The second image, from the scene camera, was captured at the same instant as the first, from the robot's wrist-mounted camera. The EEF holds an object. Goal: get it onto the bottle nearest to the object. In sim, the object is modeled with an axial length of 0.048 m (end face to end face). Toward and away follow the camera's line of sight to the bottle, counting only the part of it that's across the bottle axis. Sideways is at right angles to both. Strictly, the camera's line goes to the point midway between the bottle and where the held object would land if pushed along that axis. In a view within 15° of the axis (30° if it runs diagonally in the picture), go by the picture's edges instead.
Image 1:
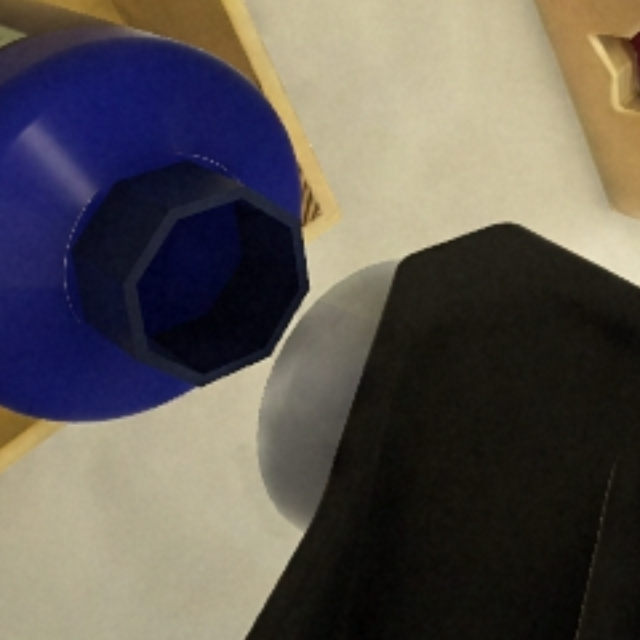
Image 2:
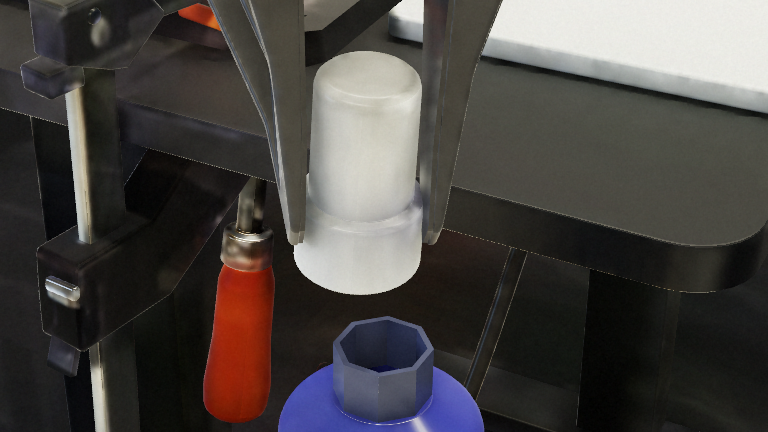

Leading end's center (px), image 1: (379, 398)
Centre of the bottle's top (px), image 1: (223, 287)
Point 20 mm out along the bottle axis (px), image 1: (320, 343)
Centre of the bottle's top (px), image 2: (383, 345)
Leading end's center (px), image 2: (357, 255)
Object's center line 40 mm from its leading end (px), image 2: (364, 106)
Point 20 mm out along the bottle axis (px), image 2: (384, 275)
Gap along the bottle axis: 25 mm
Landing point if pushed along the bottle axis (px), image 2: (356, 344)
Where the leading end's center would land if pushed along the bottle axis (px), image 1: (252, 322)

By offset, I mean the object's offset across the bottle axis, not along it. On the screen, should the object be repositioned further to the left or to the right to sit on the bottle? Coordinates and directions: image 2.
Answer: It should be repositioned further to the right.

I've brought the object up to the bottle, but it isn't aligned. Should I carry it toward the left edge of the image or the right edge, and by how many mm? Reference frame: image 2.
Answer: The right edge, 6 mm

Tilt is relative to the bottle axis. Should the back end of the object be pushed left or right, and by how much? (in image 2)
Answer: Left, 2°

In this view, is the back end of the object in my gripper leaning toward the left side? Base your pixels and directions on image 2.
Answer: No

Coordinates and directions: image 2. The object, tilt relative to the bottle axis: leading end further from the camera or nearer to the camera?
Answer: Further
